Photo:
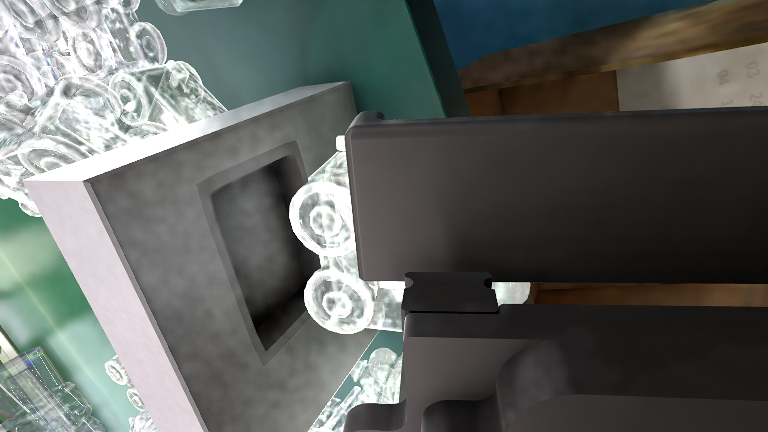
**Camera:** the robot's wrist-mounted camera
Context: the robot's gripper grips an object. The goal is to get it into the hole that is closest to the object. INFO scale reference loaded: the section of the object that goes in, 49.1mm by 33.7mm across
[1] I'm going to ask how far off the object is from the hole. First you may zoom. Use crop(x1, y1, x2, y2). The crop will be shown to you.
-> crop(50, 0, 420, 370)
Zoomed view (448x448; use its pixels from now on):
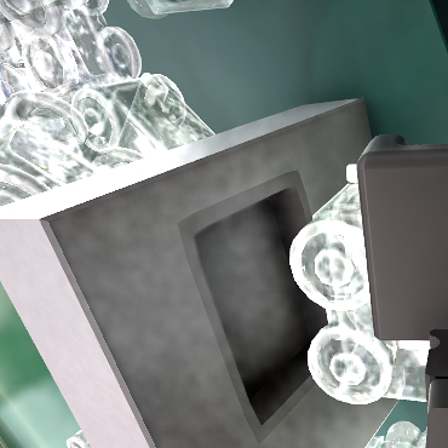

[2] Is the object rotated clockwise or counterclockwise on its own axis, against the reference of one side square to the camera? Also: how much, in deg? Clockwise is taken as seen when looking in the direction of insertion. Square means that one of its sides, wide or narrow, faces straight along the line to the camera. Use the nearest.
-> counterclockwise, 29 degrees

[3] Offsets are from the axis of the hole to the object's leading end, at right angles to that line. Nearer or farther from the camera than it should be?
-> farther

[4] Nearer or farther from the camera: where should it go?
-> nearer

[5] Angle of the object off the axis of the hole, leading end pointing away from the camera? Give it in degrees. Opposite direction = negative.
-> -16

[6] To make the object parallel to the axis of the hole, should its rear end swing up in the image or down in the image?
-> down

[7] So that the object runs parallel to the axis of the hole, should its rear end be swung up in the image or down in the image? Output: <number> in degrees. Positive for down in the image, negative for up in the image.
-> 3

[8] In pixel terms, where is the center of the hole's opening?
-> (278, 300)

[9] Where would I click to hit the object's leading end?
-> (322, 285)

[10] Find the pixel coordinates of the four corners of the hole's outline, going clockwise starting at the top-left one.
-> (188, 235), (296, 180), (339, 345), (259, 428)

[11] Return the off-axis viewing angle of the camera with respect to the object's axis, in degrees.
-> 69 degrees

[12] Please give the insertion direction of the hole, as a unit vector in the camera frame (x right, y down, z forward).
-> [-0.88, -0.05, 0.47]

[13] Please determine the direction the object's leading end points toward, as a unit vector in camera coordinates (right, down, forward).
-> [-0.98, -0.02, 0.21]

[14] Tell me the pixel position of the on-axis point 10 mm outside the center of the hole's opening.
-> (309, 304)

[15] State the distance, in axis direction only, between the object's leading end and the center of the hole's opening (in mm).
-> 8.9 mm

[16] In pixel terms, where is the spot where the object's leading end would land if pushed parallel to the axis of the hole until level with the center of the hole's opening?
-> (295, 283)

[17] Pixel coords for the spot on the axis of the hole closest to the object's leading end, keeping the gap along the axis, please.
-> (305, 303)
